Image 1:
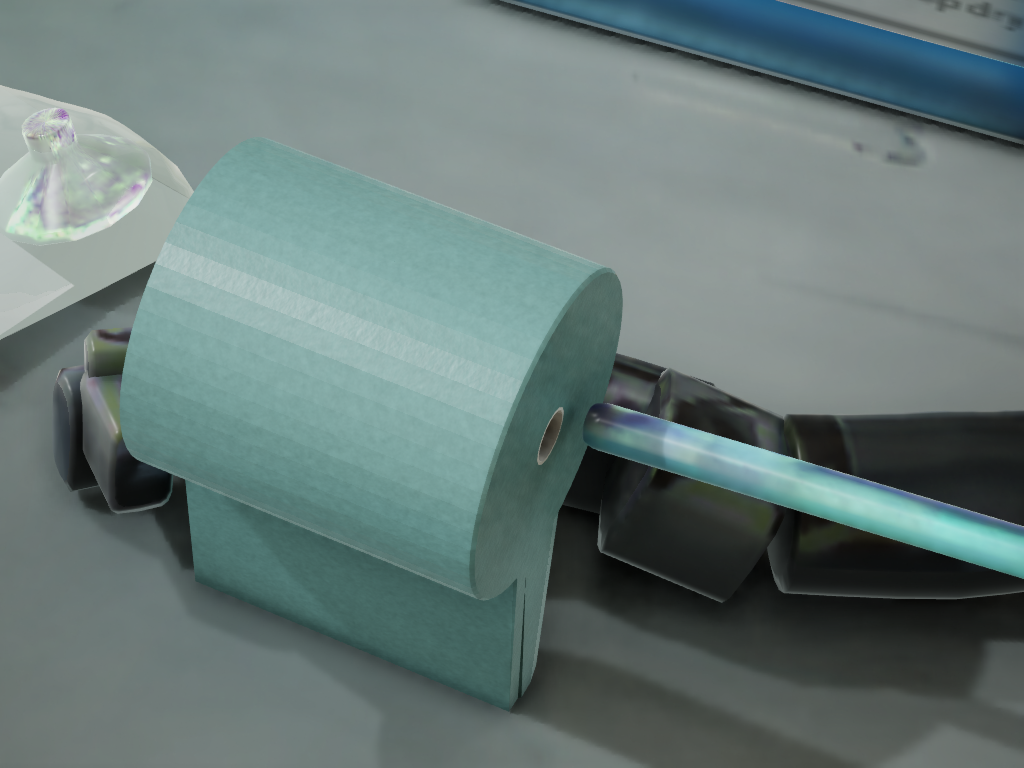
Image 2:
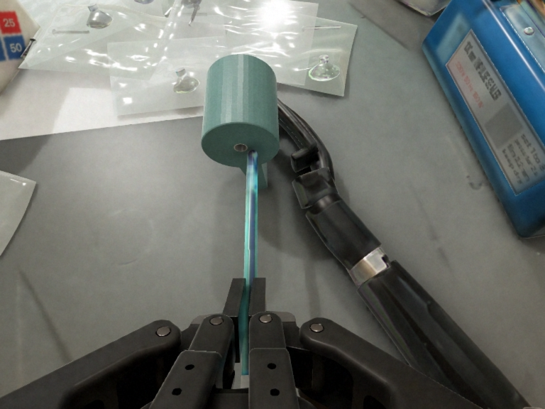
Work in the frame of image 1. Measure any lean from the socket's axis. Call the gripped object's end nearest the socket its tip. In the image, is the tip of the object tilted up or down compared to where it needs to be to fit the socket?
down
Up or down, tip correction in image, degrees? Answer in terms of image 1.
Up 4°
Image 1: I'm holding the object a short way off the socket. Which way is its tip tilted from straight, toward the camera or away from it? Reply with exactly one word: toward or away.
away
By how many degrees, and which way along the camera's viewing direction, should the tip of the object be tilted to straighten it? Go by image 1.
4° toward the camera
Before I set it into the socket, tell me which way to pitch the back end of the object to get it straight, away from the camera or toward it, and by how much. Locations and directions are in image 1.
Away from the camera by 4°
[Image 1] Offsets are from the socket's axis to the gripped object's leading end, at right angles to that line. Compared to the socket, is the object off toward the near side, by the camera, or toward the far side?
Toward the far side, 7 mm.
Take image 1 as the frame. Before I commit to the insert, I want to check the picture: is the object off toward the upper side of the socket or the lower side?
It's off toward the upper side in the picture.
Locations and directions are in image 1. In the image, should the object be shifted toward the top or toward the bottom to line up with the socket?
Toward the bottom
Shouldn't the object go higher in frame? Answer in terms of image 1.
No
